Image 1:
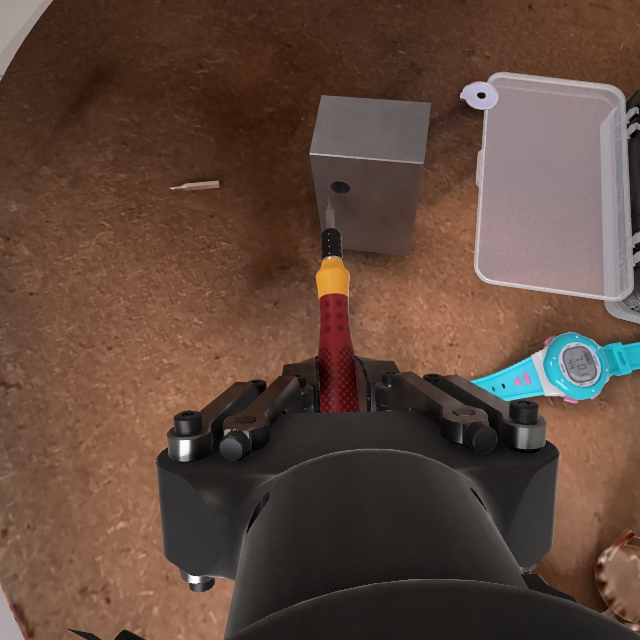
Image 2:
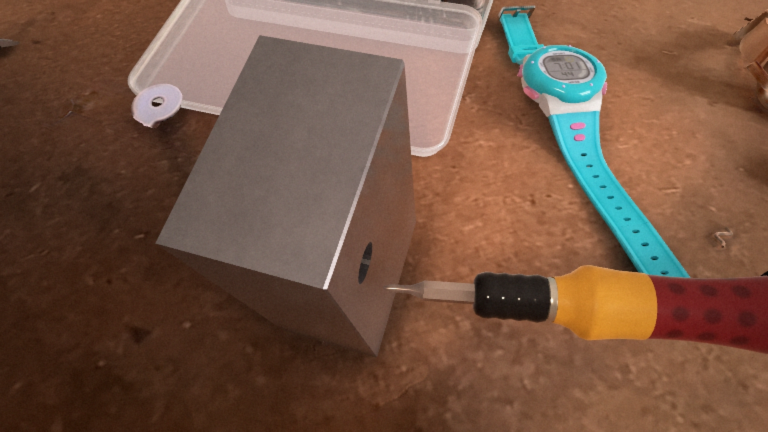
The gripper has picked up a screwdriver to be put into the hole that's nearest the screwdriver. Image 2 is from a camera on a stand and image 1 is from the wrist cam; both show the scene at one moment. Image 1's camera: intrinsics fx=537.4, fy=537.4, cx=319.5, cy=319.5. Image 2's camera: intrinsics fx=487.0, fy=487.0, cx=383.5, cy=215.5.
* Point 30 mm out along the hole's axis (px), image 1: (330, 240)
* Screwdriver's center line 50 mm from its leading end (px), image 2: (618, 304)

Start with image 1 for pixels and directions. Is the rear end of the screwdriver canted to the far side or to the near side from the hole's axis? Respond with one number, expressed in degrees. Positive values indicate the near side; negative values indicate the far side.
+1
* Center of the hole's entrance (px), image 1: (340, 187)
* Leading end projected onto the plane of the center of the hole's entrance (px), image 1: (331, 186)
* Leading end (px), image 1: (329, 195)

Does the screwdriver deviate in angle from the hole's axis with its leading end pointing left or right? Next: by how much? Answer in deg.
Left, 11°

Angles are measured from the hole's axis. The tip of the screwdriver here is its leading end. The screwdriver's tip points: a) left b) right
a
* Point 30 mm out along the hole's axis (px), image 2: (497, 296)
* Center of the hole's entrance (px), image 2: (365, 262)
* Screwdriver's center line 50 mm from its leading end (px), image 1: (333, 289)
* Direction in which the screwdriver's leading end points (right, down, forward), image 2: [-0.99, -0.05, 0.10]
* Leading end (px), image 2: (383, 287)
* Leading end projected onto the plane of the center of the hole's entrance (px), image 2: (359, 281)
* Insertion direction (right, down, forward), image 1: [0.16, -0.92, 0.34]

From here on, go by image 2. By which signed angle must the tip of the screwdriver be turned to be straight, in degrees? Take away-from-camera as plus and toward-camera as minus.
+4°

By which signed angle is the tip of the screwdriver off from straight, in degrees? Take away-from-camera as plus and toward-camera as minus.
-4°
